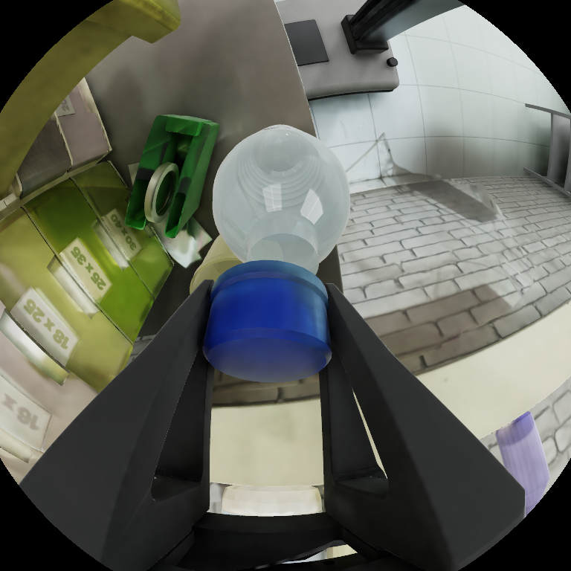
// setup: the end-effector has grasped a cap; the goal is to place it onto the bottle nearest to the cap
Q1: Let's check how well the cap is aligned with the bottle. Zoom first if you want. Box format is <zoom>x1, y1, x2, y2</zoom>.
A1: <zoom>150, 200, 370, 420</zoom>
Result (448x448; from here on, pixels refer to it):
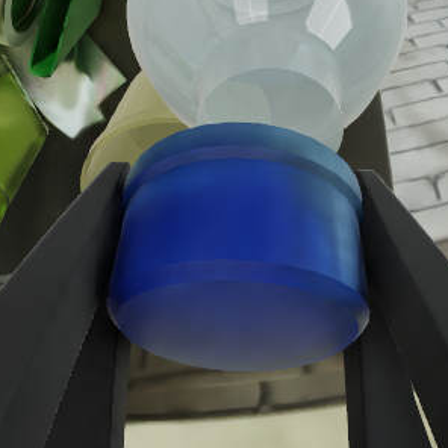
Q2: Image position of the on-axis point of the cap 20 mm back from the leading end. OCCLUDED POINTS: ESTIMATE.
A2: (237, 336)
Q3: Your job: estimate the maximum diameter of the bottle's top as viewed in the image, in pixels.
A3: 149 px
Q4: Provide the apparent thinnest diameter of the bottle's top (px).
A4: 119 px
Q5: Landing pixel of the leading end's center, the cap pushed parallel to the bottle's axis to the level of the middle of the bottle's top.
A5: (245, 140)
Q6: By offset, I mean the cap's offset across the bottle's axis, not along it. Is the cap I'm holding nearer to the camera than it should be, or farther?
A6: It's farther than it should be.
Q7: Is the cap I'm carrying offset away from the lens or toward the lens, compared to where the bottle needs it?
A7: It's offset away from the lens.
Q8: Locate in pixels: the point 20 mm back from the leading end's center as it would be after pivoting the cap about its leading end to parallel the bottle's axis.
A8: (238, 326)
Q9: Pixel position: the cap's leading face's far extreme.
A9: (244, 268)
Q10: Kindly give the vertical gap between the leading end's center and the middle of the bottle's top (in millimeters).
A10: 17.4 mm
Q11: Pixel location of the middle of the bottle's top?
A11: (269, 133)
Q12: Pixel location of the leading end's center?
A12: (242, 210)
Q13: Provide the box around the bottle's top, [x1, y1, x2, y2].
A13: [195, 68, 343, 187]
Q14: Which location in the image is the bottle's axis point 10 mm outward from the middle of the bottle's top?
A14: (270, 170)
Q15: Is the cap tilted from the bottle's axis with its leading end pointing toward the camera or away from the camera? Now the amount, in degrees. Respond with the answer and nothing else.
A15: toward, 8 deg
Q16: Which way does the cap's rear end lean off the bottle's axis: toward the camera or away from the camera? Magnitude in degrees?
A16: away, 8 deg
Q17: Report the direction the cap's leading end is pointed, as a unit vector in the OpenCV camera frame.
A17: [-0.01, -0.75, 0.66]
